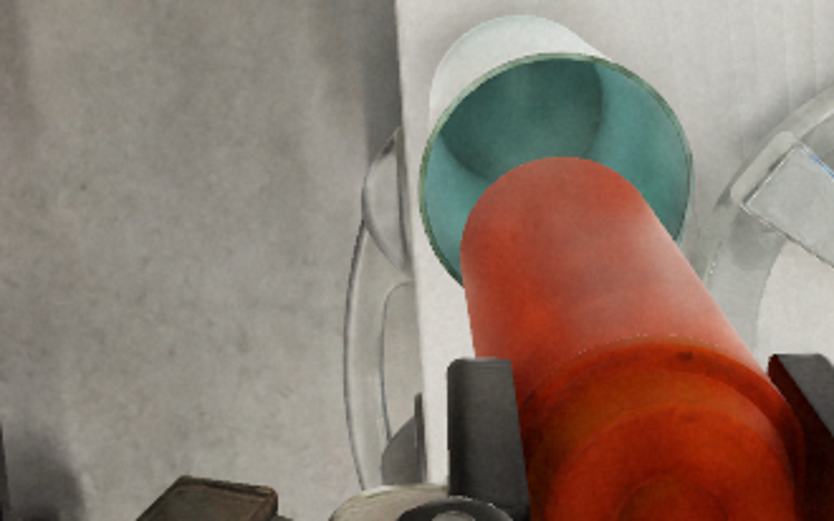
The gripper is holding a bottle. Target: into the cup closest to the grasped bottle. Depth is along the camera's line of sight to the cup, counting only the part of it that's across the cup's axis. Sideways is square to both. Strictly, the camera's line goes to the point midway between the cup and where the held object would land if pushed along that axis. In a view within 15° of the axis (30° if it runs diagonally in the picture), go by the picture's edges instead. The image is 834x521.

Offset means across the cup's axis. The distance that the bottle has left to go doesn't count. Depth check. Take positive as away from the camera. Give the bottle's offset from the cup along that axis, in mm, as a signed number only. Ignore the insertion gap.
+10.2
